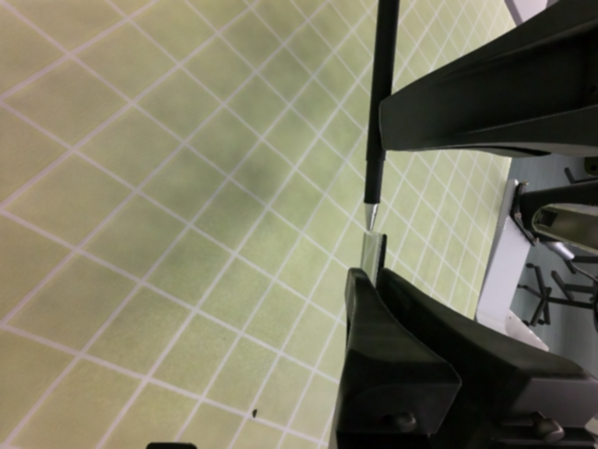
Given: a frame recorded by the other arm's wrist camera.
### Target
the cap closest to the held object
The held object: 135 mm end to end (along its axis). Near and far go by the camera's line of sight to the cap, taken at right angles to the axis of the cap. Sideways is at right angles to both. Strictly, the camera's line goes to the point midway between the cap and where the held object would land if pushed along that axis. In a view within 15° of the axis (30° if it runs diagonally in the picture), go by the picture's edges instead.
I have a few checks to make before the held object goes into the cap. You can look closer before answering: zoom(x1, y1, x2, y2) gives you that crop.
zoom(310, 160, 410, 260)
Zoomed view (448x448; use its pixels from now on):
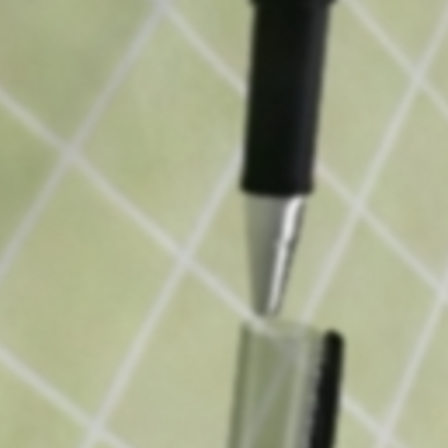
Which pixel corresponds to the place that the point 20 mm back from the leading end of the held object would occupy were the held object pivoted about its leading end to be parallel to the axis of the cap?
(285, 152)
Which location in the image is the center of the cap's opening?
(281, 328)
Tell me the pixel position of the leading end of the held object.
(264, 314)
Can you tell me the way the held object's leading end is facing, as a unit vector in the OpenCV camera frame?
[0.01, 0.96, 0.27]
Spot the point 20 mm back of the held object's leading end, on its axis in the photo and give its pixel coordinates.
(279, 152)
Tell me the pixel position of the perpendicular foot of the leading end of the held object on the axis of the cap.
(282, 316)
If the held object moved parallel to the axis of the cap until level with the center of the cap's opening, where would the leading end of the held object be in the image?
(263, 326)
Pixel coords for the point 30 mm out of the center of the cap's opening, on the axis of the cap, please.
(312, 79)
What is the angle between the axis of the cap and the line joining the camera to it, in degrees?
76
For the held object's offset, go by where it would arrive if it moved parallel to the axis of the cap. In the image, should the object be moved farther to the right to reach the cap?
Yes
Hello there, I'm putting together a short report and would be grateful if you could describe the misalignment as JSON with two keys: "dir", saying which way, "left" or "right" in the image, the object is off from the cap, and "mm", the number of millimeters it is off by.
{"dir": "left", "mm": 2.1}
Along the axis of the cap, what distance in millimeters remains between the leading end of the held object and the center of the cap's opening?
1.5 mm
